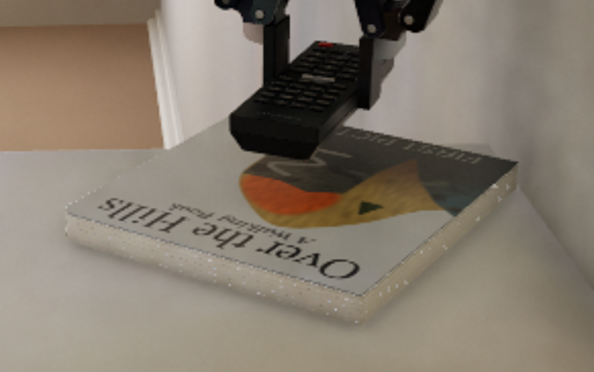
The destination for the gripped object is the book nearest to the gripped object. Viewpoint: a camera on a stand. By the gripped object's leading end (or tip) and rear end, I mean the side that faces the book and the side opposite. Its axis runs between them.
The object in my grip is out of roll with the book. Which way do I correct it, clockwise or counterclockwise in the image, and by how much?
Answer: Clockwise, by 9.0°.

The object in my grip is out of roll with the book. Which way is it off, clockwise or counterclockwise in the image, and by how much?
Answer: Counterclockwise, by 9.0°.

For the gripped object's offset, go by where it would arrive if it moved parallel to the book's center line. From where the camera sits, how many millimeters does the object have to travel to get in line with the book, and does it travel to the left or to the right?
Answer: 9 mm, to the left

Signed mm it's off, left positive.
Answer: -9 mm

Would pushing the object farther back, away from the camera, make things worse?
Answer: Yes
